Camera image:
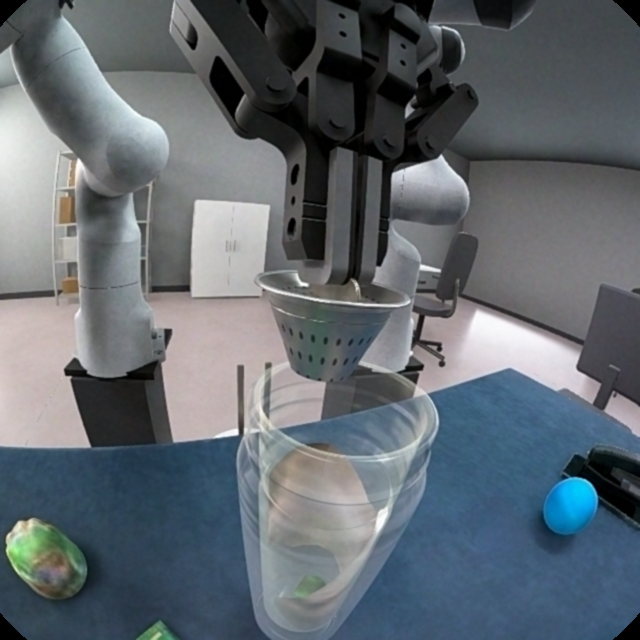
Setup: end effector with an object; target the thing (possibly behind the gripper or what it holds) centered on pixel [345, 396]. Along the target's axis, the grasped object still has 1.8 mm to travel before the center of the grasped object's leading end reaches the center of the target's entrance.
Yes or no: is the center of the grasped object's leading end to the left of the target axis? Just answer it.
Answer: Yes
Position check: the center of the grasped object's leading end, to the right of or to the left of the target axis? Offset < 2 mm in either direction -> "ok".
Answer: Left
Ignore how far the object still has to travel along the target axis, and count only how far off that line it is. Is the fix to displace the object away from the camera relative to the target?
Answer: No
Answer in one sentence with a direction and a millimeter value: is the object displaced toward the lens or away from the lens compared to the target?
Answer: It is displaced 12.9 mm away from the lens.
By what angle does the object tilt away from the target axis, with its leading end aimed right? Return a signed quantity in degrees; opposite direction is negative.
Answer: -0.7
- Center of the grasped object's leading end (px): (320, 366)
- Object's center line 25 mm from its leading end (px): (331, 291)
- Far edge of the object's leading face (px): (324, 354)
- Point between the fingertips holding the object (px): (334, 258)
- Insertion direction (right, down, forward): [-0.12, 0.95, 0.30]
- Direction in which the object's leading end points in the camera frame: [-0.13, 0.95, 0.28]
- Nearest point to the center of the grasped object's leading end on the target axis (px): (346, 390)
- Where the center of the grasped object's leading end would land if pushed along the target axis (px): (320, 371)
